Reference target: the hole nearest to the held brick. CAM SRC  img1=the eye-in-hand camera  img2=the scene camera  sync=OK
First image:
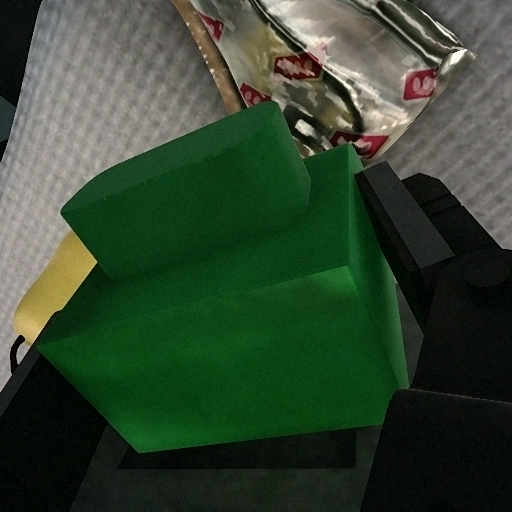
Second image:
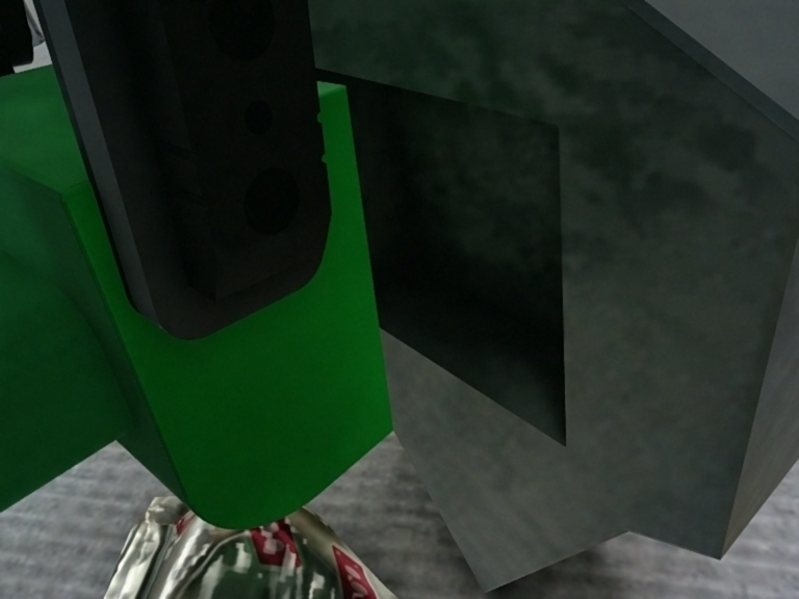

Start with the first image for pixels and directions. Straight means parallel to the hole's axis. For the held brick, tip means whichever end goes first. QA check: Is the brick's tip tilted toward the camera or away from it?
The tip is tilted 3° away from the camera.

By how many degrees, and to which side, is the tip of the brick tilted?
9° to the right

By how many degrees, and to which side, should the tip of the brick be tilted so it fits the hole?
9° to the left

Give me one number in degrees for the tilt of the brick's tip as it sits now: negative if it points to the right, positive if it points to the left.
-9°

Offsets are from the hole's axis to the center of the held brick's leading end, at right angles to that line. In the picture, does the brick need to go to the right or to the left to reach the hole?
It needs to go to the left.

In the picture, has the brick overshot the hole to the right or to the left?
It has overshot to the right.

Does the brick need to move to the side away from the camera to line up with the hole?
Yes

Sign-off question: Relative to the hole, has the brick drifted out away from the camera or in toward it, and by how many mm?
In toward the camera, 16.4 mm
